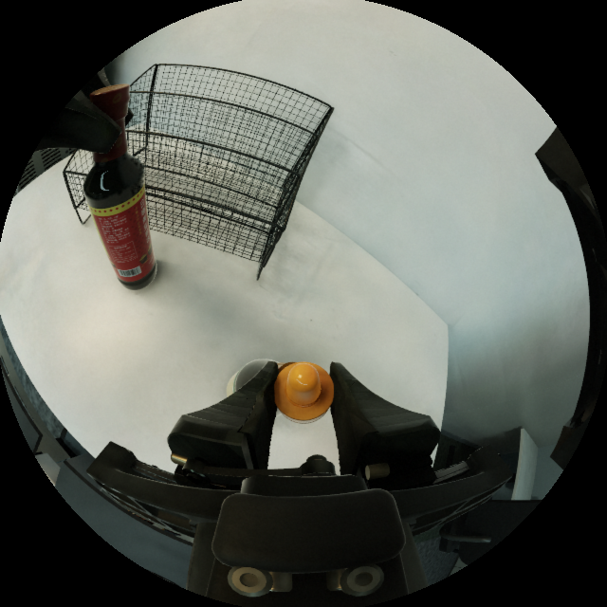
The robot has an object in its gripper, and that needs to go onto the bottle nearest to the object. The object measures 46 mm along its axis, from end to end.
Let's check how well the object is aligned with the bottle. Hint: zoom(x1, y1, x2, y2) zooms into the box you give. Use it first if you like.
zoom(220, 290, 390, 460)
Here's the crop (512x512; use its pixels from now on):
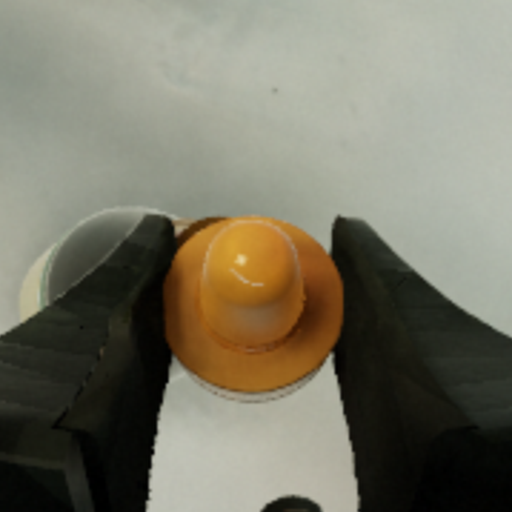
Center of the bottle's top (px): (224, 275)
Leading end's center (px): (252, 322)
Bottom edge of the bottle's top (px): (235, 336)
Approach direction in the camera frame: [-0.43, 0.42, 0.80]
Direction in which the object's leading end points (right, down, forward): [0.00, 0.58, 0.82]
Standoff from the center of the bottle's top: 11.6 mm
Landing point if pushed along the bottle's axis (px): (227, 324)
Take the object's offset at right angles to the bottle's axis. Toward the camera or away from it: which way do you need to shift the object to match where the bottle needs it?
Away
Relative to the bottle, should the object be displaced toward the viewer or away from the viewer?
Away from the viewer
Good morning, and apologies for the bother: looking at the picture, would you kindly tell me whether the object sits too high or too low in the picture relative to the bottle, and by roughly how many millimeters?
Too low, by 10.0 mm
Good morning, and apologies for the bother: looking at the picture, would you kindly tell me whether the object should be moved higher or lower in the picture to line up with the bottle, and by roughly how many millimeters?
Higher, by 10.0 mm
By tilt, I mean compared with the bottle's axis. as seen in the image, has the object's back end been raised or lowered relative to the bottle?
it's been raised.
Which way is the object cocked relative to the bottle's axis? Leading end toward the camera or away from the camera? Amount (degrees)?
23° away
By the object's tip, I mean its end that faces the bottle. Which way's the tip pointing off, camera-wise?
Away from the camera.
